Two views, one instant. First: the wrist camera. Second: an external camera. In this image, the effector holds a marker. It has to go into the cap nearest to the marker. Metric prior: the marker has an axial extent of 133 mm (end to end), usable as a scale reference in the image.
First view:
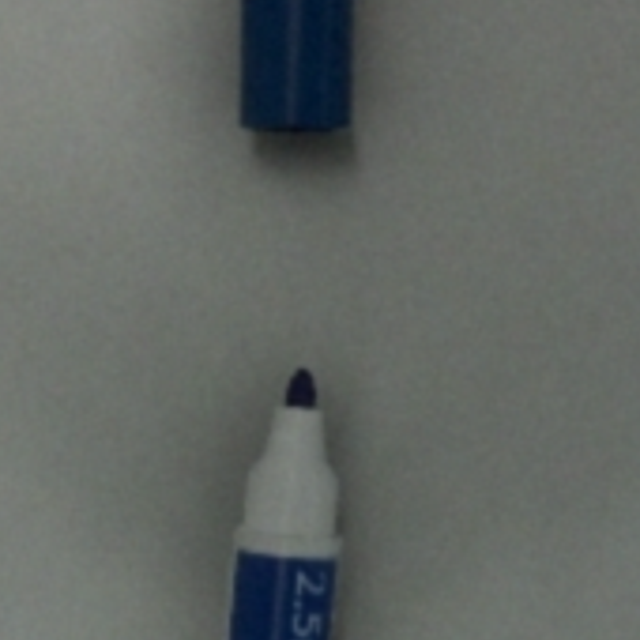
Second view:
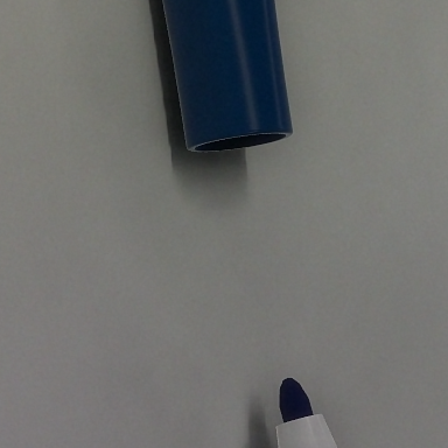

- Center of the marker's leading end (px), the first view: [303, 368]
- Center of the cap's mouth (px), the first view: [295, 130]
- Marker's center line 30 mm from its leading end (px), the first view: [284, 572]
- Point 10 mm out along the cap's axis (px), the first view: [294, 199]
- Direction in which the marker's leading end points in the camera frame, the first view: [0.09, -0.99, -0.07]
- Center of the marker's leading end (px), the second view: [287, 377]
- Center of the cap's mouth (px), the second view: [240, 142]
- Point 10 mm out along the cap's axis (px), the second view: [250, 208]
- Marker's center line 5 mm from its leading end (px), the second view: [297, 413]
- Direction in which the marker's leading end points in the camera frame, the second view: [-0.24, -0.88, 0.41]
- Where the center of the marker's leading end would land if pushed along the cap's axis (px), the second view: [250, 141]
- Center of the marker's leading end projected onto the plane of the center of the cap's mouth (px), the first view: [308, 130]
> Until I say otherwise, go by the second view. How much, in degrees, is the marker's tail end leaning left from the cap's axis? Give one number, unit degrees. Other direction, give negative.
-7
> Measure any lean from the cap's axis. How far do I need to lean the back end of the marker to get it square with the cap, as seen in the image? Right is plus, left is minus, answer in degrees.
-7°
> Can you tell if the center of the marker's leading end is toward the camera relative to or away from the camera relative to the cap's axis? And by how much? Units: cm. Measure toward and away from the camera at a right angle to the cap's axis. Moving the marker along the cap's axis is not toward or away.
Away, 0.09 cm
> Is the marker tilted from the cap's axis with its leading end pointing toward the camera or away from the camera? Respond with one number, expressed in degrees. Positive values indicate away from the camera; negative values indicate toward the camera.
13
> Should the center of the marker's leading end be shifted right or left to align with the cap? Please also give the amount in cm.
Left, 0.16 cm
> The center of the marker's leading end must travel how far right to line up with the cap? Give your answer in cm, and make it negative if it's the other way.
-0.16
